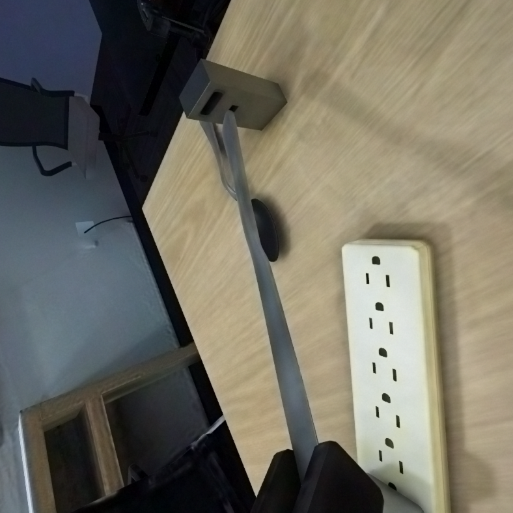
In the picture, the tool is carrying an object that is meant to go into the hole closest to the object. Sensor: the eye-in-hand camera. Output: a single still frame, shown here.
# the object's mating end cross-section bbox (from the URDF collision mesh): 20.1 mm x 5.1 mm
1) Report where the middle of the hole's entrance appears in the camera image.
[211, 103]

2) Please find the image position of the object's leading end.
[226, 117]

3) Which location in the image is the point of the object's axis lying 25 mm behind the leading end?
[230, 138]

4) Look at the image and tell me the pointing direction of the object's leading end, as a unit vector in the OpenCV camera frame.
[-0.16, -0.77, 0.62]

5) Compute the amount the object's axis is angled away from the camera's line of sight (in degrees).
33.1

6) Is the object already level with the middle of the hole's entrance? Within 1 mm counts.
No

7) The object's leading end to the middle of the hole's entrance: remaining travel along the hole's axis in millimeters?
17.0 mm

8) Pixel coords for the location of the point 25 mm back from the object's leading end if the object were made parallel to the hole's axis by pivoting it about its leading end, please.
[238, 145]

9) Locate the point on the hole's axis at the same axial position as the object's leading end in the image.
[218, 121]

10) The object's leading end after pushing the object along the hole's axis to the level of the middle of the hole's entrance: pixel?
[218, 99]

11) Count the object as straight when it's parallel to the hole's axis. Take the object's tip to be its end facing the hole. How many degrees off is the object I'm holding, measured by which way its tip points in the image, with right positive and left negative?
6.7°

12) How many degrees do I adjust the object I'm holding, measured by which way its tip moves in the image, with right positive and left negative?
-6.7°

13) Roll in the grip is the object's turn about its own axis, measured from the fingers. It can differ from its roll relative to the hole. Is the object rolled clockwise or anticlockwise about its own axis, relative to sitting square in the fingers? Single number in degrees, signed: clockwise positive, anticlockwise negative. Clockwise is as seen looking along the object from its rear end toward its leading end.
-13.4

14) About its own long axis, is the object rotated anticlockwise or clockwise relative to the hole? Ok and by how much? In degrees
15.7 deg anticlockwise

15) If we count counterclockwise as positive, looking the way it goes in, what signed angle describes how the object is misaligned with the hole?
15.7°

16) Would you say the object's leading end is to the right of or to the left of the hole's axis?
Right

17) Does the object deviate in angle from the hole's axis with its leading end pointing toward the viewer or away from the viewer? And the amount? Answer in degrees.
21.8 deg away

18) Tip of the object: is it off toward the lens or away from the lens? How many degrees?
Away from the lens, 21.8°

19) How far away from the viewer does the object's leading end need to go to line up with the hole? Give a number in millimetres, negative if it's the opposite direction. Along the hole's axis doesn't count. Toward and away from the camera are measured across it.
1.5

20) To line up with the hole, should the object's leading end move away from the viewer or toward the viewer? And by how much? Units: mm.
1.5 mm away
